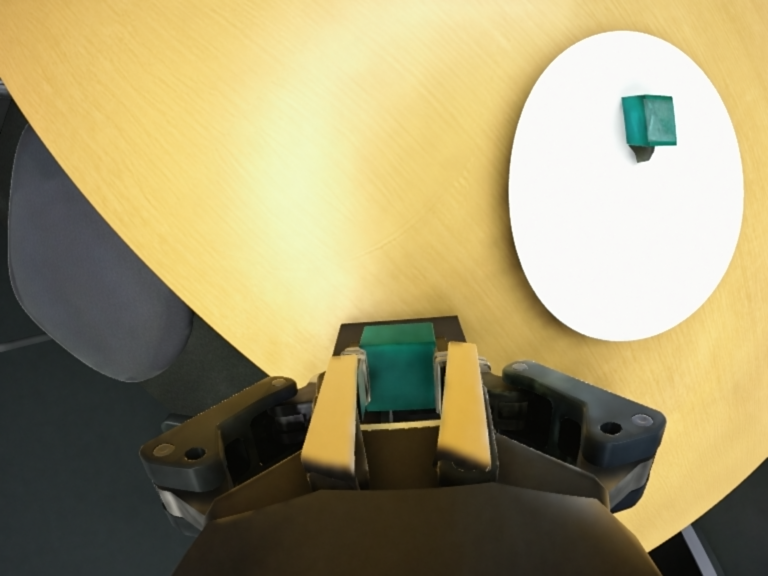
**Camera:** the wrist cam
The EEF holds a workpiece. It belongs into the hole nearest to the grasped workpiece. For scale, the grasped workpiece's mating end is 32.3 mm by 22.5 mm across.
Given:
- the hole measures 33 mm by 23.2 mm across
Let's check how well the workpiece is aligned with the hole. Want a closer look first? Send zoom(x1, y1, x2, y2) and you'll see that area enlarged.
zoom(330, 260, 540, 470)
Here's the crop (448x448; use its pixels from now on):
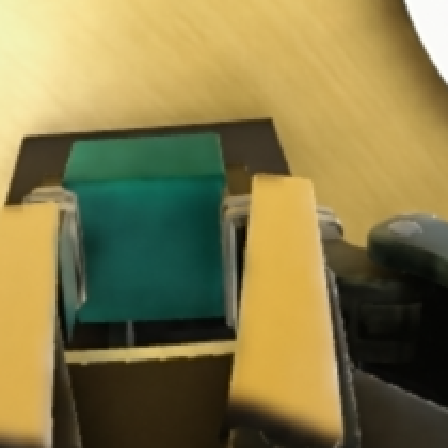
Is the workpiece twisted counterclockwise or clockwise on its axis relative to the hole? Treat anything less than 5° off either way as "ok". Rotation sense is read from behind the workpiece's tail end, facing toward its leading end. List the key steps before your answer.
Across its leading end, its midline runs from (83, 295) to (225, 288)
Matched to the hole, that would run from (82, 296) to (225, 287)
So it's rolled about 2° clockwise
Answer: ok
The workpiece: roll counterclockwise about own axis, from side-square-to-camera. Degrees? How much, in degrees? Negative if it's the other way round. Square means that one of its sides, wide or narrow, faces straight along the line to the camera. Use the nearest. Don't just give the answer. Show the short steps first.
Across its leading end, its midline runs from (83, 295) to (225, 288)
Square to the camera, that would run from (82, 297) to (225, 286)
So it's rolled about 3° clockwise
Answer: -3
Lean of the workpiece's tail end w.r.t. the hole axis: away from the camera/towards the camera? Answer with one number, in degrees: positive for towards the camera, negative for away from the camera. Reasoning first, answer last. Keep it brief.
If it were straight, the workpiece would be seen about 50° from end-on
It's seen about 56° from end-on
Its tail end leans 56 - 50 = 6° away from the camera, so its leading end points towards the camera
Answer: -6
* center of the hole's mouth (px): (200, 306)
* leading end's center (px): (154, 292)
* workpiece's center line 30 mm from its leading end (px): (144, 173)
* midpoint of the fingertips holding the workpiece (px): (146, 212)
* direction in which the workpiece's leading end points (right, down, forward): [0.09, 0.96, 0.27]
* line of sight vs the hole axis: 48°
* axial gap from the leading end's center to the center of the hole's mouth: 3.9 mm
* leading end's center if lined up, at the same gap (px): (199, 293)
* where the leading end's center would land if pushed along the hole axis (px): (155, 305)
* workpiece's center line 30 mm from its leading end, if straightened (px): (144, 181)
